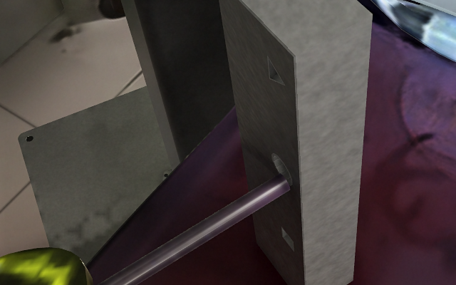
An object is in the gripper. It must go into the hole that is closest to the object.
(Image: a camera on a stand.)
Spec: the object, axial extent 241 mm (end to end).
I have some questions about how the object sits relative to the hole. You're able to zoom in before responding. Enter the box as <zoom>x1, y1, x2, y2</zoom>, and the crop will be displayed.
<zoom>220, 130, 330, 240</zoom>
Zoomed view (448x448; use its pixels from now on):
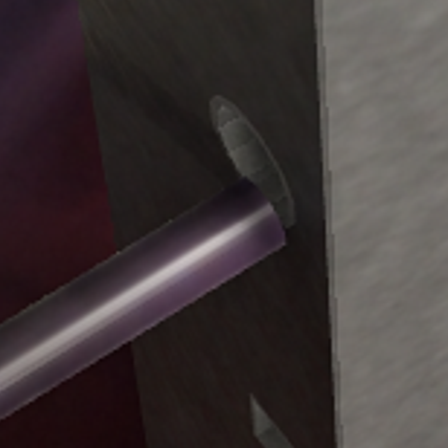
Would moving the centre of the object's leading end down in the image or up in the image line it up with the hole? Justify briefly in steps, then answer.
Leading end at (263, 210), hole at (252, 161)
Gap along the axis ≈ 1.1 mm
Pushed straight in, it lands at (273, 204)
Its miss has a component of 47.9 px down in the image
Scale that way ≈ 10.29 px/mm
Offset = 47.9 / 10.29 = 4.7 mm
Final answer: Up
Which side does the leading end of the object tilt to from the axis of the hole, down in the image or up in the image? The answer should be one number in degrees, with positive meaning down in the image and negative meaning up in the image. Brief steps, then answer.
Leading end at (263, 210)
30 mm back along its center line: (8, 377)
If it were straight, that would be at (0, 364)
The difference has a component of 15.2 px down in the image
At about 10.55 px/mm, that's 15.2 / 10.55 = 1.4 mm
Its back end leans asin(1.4 / 30) = 3° that way, so its leading end points up in the image
Final answer: -3
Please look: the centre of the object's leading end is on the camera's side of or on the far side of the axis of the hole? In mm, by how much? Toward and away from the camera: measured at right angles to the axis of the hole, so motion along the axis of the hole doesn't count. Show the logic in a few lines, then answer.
Leading end at (263, 210), hole at (252, 161)
Gap along the axis ≈ 1.1 mm
Pushed straight in, it lands at (273, 204)
Its miss has a component of 4.2 px away from the camera
Scale that way ≈ 2.89 px/mm
Offset = 4.2 / 2.89 = 1.5 mm
Final answer: Far side, 1.5 mm
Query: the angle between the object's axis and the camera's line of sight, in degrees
74°
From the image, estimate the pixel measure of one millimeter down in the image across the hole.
10.3
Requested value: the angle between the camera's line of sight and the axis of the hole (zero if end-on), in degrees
74°
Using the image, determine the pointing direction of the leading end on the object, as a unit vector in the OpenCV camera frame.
[0.82, -0.52, 0.23]
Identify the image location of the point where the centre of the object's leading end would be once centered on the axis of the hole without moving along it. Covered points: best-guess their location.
(242, 167)
